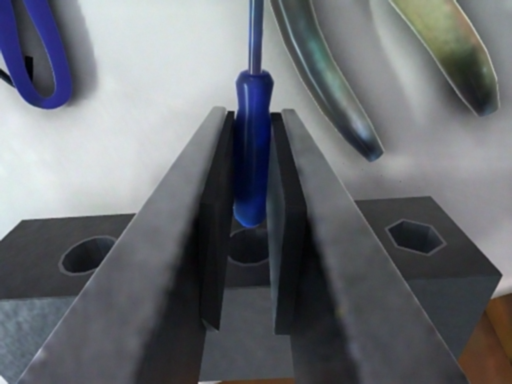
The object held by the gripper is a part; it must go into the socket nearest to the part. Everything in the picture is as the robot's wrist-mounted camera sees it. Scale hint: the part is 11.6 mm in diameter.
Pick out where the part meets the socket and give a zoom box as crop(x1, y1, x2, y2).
crop(130, 80, 370, 320)
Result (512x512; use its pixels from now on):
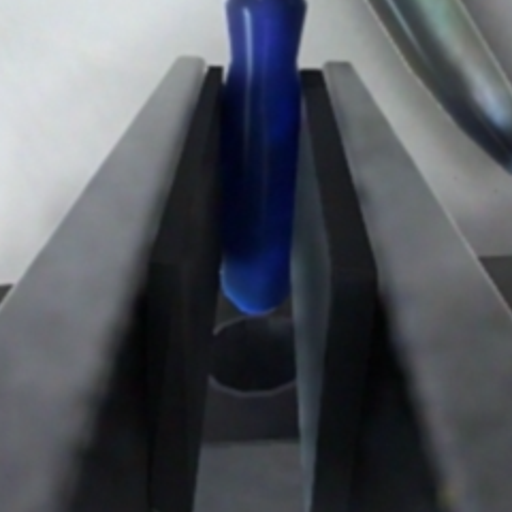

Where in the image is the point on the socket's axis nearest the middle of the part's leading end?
[254, 331]

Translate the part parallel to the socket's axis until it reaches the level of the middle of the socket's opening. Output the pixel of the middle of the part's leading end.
[258, 316]

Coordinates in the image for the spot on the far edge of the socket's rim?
[253, 317]

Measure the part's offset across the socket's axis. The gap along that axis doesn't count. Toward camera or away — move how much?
8.7 mm toward the camera.

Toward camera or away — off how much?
8.7 mm away from the camera.

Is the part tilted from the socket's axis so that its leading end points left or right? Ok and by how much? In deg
5° left

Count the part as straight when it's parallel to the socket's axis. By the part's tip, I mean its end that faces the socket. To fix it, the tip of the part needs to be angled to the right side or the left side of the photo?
It needs to be angled to the right side.

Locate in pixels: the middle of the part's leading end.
[257, 296]

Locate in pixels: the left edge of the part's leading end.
[227, 297]

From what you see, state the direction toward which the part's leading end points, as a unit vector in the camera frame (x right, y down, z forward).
[-0.03, 0.76, 0.65]

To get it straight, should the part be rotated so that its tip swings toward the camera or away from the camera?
Toward the camera

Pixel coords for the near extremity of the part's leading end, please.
[258, 318]

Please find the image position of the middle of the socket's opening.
[256, 352]

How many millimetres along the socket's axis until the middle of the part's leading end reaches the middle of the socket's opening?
4.1 mm

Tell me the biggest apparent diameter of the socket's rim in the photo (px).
109

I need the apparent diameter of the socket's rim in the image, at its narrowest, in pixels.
73
